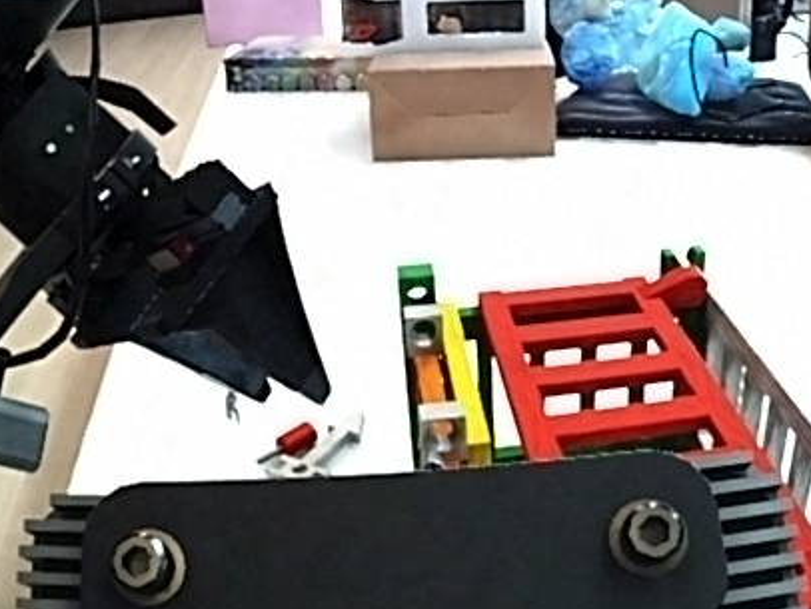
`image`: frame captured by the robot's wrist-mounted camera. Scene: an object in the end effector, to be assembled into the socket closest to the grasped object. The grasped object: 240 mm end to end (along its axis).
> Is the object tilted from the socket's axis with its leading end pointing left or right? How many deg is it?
Hard to tell from this view: somewhere between 12° left and 19° right. A closer look or another angle would help.

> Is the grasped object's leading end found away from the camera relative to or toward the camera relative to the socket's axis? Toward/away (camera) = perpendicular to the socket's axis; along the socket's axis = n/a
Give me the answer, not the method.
Away

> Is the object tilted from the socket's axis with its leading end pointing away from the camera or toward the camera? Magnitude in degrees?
Can't tell exactly from this view: somewhere between 21° toward and 10° away. A closer look or another angle would help.

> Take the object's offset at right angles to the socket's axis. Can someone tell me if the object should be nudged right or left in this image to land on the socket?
It should be nudged right.

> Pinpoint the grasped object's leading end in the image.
[432, 456]

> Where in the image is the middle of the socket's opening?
[444, 435]

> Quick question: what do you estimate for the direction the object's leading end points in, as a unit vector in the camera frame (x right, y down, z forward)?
[-0.08, -0.45, 0.89]

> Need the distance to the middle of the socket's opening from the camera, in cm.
28.4 cm

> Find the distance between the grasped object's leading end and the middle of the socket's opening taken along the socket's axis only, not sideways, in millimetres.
3.7 mm

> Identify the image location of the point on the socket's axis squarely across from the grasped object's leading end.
[445, 442]

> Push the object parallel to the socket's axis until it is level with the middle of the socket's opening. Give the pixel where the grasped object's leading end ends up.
[431, 449]

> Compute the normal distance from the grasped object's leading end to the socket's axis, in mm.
6.1 mm
